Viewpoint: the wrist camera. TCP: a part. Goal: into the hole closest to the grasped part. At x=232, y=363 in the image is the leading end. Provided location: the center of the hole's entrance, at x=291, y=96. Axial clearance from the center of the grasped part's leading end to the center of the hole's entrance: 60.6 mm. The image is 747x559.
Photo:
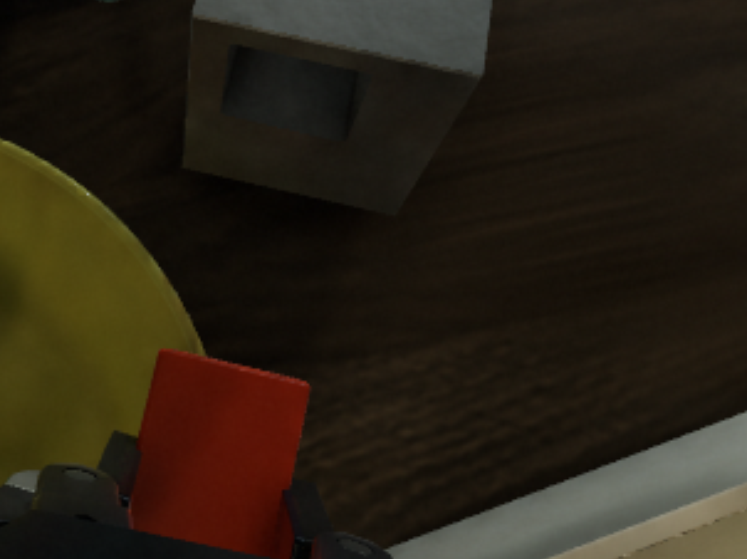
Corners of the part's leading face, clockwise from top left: x=159, y=346, x=164, y=346, x=295, y=378, x=312, y=383
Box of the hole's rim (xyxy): [219, 43, 373, 142]
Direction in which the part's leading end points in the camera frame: [0.23, -0.96, 0.17]
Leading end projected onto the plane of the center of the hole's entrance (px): x=288, y=105

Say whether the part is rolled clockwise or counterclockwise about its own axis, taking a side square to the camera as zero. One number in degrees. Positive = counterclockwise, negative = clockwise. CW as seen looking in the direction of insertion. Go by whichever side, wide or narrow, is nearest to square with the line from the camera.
-3

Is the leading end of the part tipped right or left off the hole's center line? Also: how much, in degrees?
0°

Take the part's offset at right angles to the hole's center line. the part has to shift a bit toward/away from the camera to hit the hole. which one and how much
toward, 4.2 mm

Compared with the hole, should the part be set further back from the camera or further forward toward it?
Further forward

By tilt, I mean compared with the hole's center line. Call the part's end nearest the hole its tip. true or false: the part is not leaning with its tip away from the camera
true

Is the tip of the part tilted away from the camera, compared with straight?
No
